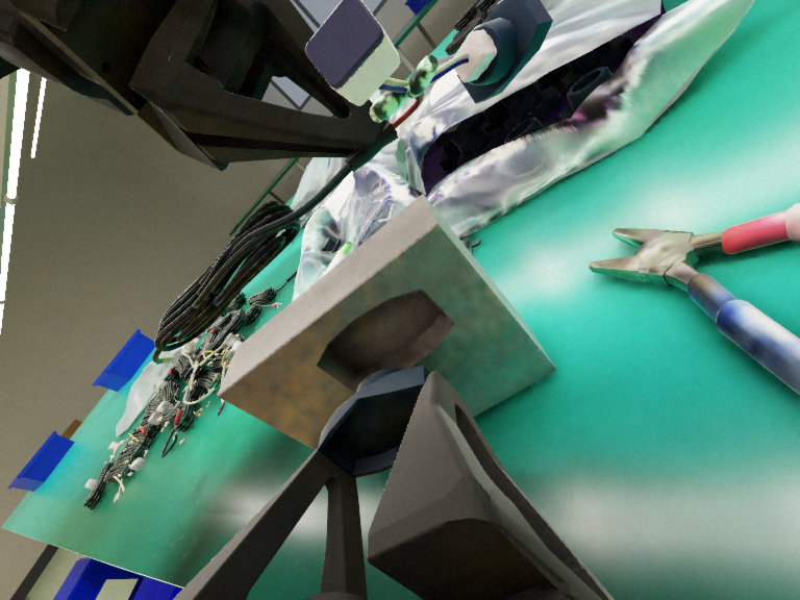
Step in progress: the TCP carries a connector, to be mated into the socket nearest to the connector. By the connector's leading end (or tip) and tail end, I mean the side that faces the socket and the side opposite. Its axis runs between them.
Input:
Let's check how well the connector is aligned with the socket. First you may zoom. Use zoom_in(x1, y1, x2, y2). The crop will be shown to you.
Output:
zoom_in(210, 200, 510, 500)
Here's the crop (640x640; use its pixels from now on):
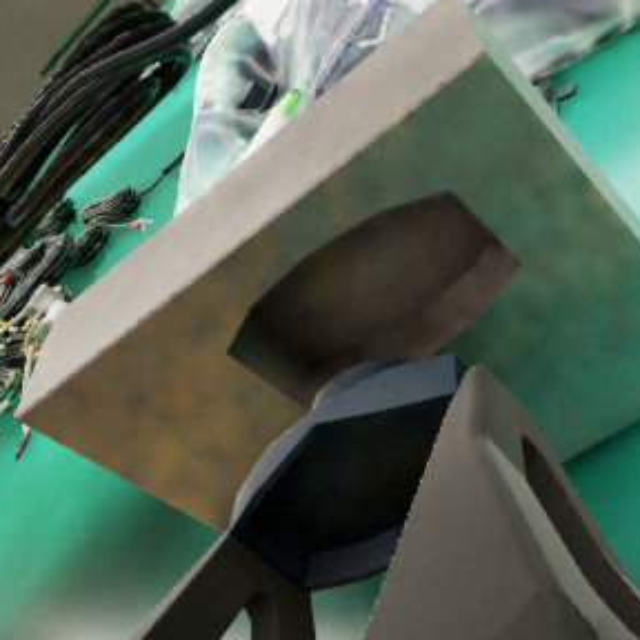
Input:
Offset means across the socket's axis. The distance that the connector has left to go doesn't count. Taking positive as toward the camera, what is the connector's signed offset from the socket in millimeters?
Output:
-19.0 mm
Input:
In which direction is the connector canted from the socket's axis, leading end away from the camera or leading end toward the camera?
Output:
Away
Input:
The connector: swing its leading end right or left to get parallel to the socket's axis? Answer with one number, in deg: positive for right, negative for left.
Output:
-5.4
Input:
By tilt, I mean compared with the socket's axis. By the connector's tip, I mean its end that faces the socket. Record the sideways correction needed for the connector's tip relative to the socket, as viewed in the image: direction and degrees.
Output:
Left, 5.4°
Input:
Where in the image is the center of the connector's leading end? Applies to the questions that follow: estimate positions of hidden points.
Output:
(378, 406)
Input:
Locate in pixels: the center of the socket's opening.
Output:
(371, 309)
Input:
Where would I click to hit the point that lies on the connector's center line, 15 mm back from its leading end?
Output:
(375, 463)
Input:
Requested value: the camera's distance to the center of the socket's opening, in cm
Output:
14.7 cm
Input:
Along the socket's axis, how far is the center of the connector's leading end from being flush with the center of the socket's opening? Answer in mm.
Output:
7.1 mm
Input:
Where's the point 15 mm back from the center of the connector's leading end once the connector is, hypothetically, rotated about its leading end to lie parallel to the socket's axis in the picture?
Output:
(384, 470)
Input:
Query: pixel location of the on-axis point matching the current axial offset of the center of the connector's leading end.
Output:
(373, 335)
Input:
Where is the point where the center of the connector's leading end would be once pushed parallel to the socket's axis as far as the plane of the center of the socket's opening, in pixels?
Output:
(376, 379)
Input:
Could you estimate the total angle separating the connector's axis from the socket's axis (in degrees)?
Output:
8.9
